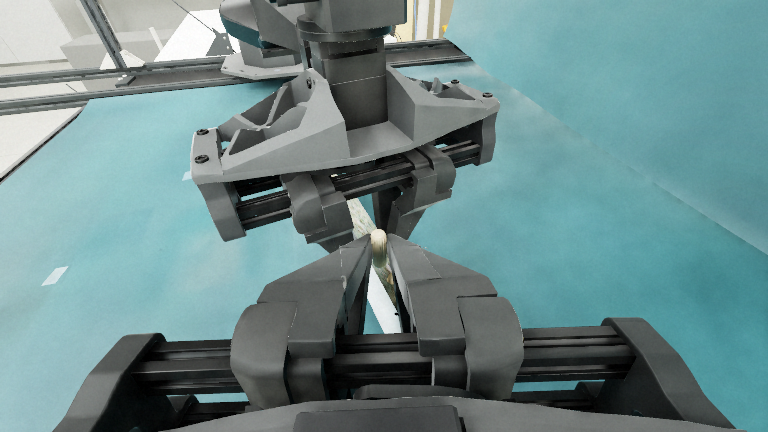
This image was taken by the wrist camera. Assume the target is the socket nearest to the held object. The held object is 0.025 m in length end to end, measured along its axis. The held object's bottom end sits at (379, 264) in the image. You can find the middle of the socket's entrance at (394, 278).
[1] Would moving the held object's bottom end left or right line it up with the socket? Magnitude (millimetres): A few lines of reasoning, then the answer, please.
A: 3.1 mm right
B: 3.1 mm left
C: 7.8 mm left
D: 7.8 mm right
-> Lower end at (379, 264), socket at (394, 278)
Gap along the axis ≈ 9.8 mm
Pushed straight in, it lands at (380, 275)
Its miss has a component of 13.5 px left
Scale that way ≈ 1.74 px/mm
Offset = 13.5 / 1.74 = 7.8 mm
Answer: D

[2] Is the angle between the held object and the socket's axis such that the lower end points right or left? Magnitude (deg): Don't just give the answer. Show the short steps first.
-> Lower end at (379, 264)
20 mm back along its center line: (378, 239)
If it were straight, that would be at (378, 238)
The difference has a component of 0.2 px left
At about 1.95 px/mm, that's 0.2 / 1.95 = 0.1 mm
Its back end leans asin(0.1 / 20) = 0° that way
Answer: 0°

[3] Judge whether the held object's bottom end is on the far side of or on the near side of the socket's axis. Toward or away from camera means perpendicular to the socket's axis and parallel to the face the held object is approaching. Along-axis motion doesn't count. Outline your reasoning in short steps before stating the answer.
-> Lower end at (379, 264), socket at (394, 278)
Gap along the axis ≈ 9.8 mm
Pushed straight in, it lands at (380, 275)
Its miss has a component of 3.4 px to the far side
Scale that way ≈ 1.41 px/mm
Offset = 3.4 / 1.41 = 2.4 mm
Answer: Far side

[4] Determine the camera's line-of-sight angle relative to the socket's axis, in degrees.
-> 37°

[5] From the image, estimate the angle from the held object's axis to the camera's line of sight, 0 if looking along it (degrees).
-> 39°

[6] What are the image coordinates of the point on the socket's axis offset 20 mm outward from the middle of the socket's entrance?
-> (393, 254)

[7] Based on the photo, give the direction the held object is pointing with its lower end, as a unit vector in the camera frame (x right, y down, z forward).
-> [0.03, 0.74, 0.67]

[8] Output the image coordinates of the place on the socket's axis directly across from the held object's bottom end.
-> (394, 267)
